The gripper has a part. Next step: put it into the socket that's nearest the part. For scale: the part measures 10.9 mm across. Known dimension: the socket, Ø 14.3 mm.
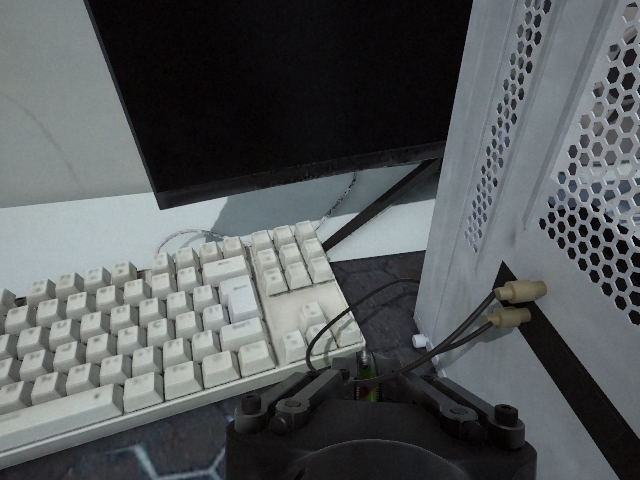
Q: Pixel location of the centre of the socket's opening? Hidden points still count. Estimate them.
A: (358, 386)
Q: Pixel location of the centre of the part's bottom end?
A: (363, 363)
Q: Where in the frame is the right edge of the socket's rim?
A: (370, 388)
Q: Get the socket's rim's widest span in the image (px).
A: 24 px
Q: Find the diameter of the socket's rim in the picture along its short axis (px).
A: 22 px
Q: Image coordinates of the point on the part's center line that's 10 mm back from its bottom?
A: (364, 351)
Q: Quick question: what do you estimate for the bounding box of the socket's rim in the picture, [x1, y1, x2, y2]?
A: [346, 375, 370, 398]
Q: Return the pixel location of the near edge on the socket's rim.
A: (357, 398)
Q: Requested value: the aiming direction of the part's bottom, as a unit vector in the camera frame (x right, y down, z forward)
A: [0.02, 0.82, 0.57]
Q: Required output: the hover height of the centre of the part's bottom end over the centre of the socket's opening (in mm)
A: 12.1 mm
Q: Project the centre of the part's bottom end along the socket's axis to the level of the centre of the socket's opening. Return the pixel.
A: (362, 374)
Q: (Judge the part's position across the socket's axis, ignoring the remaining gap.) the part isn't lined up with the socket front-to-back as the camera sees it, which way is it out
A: back, away from the camera
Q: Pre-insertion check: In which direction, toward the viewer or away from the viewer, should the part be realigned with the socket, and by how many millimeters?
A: Toward the viewer, 8.5 mm
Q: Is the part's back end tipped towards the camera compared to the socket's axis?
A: no
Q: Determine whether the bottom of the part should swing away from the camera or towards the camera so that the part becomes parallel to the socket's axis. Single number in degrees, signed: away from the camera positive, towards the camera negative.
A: 5
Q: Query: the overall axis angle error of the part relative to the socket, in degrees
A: 5 deg
